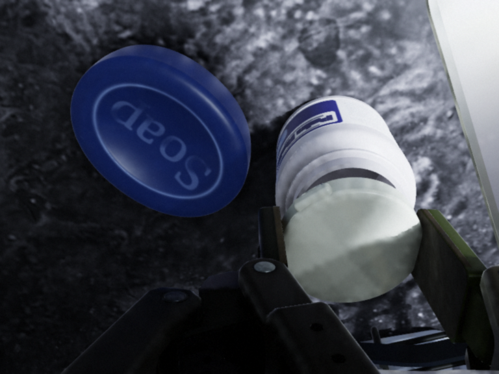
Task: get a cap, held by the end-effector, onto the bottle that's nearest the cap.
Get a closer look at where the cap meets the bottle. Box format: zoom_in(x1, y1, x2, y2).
zoom_in(250, 100, 460, 310)
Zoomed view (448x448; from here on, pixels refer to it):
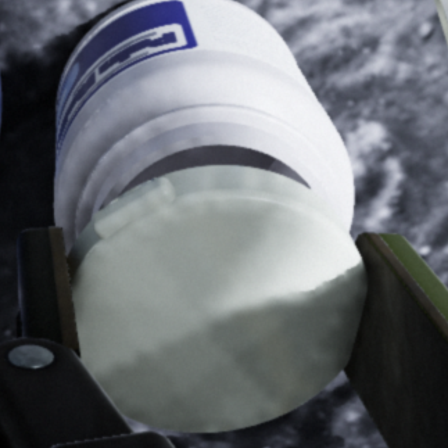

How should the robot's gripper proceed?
Tilt the cap's rear end 9 deg to the near side, pivoting on its leading end. Move the cap 2.4 mm right and 2.3 mm to the near side. Then slide it straight on.
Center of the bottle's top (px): x=213, y=249
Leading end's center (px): x=207, y=290
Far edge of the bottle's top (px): x=239, y=353
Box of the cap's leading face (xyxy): [58, 163, 355, 400]
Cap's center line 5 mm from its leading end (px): x=212, y=311
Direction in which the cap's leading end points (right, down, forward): [-0.01, -0.54, 0.84]
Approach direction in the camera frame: [0.05, -0.40, 0.91]
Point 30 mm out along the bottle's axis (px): x=242, y=356
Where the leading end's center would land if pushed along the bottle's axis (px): x=201, y=266
